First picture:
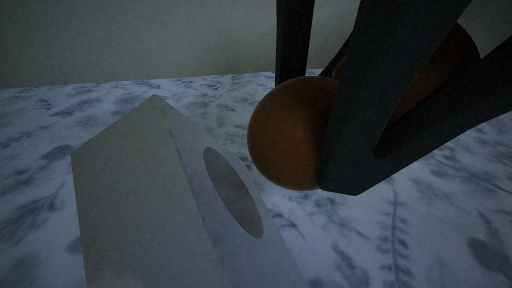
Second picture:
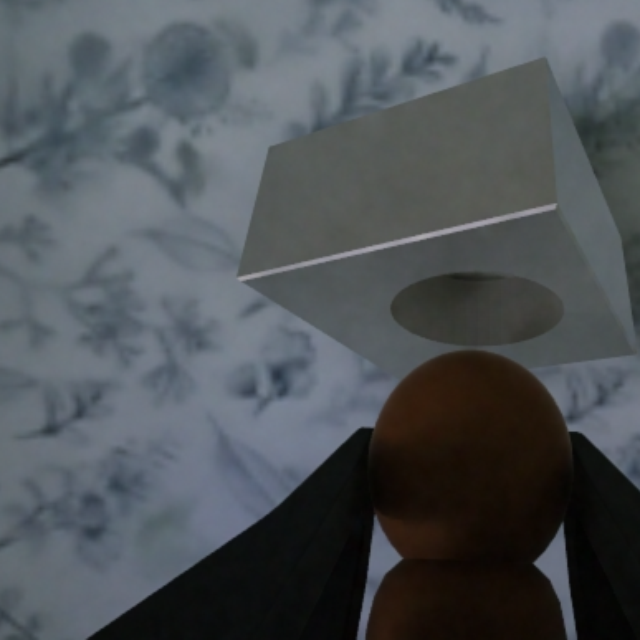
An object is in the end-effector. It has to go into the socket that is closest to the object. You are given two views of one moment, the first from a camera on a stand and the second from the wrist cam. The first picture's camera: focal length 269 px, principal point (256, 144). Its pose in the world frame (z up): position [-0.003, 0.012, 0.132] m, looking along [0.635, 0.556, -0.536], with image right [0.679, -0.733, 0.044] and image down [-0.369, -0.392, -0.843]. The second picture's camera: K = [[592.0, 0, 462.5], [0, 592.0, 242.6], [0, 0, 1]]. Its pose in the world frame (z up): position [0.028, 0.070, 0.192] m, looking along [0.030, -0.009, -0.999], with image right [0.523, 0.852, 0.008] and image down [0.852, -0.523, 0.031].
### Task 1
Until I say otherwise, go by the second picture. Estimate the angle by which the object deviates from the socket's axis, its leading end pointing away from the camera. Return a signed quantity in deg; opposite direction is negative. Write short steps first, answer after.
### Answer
If it were straight, the object would be seen about 69° from end-on
It's seen about 72° from end-on
Its rear end leans 72 - 69 = 3° away from the camera, so its leading end points toward the camera
Final answer: -3
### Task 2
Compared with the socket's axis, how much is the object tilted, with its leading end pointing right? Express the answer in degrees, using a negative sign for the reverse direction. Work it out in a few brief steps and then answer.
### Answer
Leading end at (472, 354)
30 mm back along its center line: (469, 527)
If it were straight, that would be at (470, 526)
The difference has a component of 1.8 px left
At about 6.01 px/mm, that's 1.8 / 6.01 = 0.3 mm
Its rear end leans asin(0.3 / 30) = 1° that way, so its leading end points right
Final answer: +1
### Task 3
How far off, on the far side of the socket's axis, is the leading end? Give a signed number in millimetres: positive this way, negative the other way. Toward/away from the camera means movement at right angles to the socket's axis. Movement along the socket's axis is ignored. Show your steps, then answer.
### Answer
The second picture: leading end at (472, 354), socket at (477, 313)
The first picture: leading end at (253, 163), socket at (235, 190)
Let g be the gap along the axis, d the offset away from the second picture's camera, and s the offset to the right in the second picture
s ≈ -0.8 mm
In the second picture it looks 7.7 mm out along the axis: 0.91 g + 0.42 d = 7.7
In the first picture it looks -4.0 mm across the axis (down is positive): 0.73 d - 0.68 s = -4.0
Solving: g = 11.3 mm, d = -6.2 mm
Final answer: -6.2
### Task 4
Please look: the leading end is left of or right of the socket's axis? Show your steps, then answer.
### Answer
Leading end at (472, 354), socket at (477, 313)
Gap along the axis ≈ 11.4 mm
Pushed straight in, it lands at (473, 300)
Its miss has a component of 3.8 px left
Scale that way ≈ 4.84 px/mm
Offset = 3.8 / 4.84 = 0.8 mm
Final answer: left
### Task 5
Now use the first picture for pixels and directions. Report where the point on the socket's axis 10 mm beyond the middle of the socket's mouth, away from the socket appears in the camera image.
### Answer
(258, 175)
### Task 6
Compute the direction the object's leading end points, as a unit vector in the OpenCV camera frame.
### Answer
[-0.86, 0.50, 0.08]
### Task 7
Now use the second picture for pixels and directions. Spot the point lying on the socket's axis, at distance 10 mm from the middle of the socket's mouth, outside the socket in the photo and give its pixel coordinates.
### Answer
(476, 358)
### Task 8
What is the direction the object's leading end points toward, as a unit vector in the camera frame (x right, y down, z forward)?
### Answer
[0.03, -0.88, 0.48]
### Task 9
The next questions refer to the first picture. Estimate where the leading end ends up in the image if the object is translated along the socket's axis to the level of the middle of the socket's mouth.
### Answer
(225, 182)
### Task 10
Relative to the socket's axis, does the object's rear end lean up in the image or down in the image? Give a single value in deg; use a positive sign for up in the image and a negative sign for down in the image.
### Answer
-3
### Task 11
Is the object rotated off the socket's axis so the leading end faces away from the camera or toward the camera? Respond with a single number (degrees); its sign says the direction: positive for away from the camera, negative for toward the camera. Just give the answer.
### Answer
-2
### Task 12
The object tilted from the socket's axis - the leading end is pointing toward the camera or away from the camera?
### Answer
toward
